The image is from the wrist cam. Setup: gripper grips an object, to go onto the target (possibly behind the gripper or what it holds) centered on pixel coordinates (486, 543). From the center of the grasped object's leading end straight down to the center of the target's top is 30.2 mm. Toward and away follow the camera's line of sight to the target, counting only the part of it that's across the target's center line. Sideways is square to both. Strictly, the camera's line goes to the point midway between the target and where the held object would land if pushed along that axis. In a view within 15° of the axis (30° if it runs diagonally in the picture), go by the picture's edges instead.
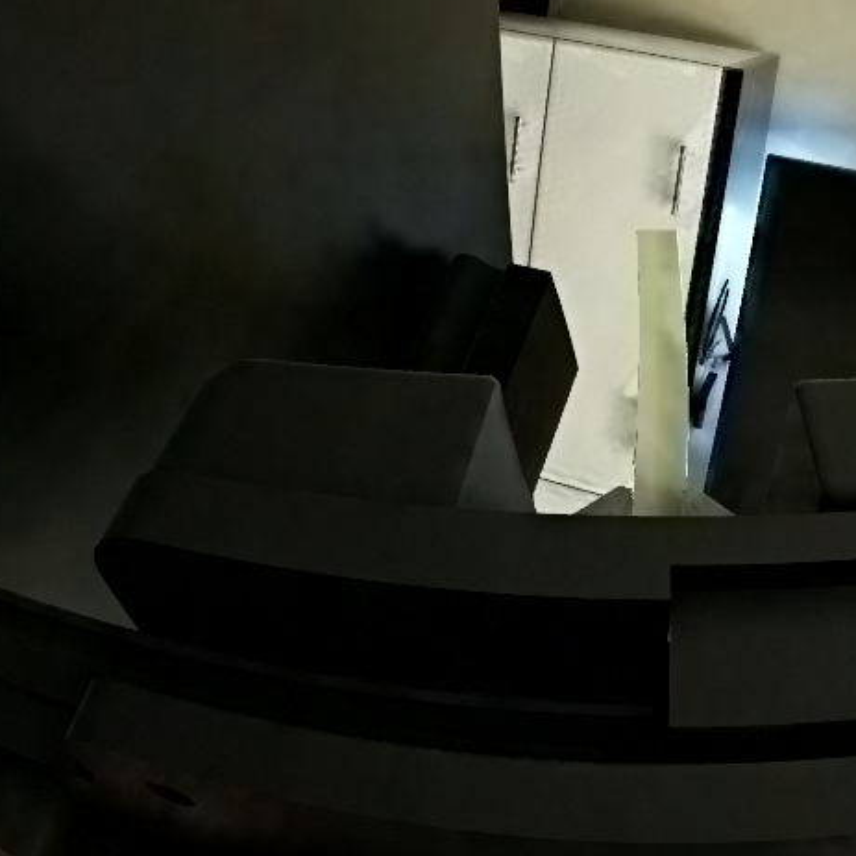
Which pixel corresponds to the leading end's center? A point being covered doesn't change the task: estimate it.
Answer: (635, 462)
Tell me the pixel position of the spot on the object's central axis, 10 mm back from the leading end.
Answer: (679, 463)
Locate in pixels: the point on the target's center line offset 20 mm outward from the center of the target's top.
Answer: (565, 566)
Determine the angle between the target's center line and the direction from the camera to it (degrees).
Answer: 73°
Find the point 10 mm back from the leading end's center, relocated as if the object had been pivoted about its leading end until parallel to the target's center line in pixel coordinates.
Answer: (677, 472)
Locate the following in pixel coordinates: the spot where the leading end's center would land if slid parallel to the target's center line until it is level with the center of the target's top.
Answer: (513, 432)
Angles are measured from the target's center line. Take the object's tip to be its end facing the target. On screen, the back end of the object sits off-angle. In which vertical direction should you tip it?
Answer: Down
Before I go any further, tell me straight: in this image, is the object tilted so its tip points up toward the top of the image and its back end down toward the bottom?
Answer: No
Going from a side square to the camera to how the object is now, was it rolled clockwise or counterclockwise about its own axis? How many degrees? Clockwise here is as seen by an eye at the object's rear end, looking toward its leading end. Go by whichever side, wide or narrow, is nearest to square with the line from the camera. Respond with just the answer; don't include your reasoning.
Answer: clockwise, 22°
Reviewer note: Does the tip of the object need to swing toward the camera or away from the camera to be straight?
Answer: The tip needs to swing 6° away from the camera.
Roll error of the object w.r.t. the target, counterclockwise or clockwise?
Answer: clockwise
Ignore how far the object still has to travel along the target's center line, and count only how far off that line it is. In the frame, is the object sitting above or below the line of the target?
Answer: Above
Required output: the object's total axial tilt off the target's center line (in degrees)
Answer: 14°
